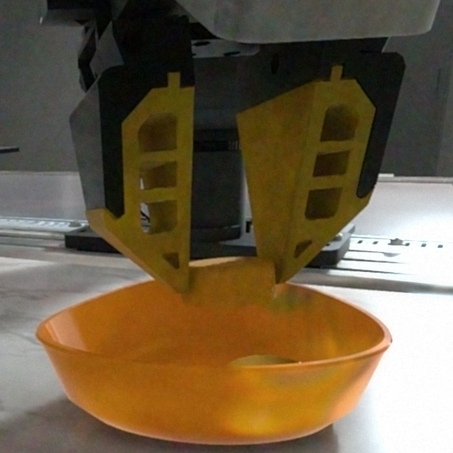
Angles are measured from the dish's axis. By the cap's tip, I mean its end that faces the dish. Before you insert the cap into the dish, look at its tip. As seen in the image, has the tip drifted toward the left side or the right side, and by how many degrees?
The right side, 4 degrees

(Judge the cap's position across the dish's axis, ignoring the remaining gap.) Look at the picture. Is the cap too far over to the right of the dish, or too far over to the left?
right

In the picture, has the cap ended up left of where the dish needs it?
No

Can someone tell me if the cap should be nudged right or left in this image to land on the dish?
It should be nudged left.

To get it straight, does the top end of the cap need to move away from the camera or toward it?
Toward

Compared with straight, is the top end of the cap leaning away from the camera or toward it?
Away

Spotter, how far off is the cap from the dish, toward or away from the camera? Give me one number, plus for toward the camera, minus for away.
+4.2 mm

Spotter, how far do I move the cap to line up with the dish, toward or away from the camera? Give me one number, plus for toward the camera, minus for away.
-4.2 mm

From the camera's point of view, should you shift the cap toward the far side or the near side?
The far side
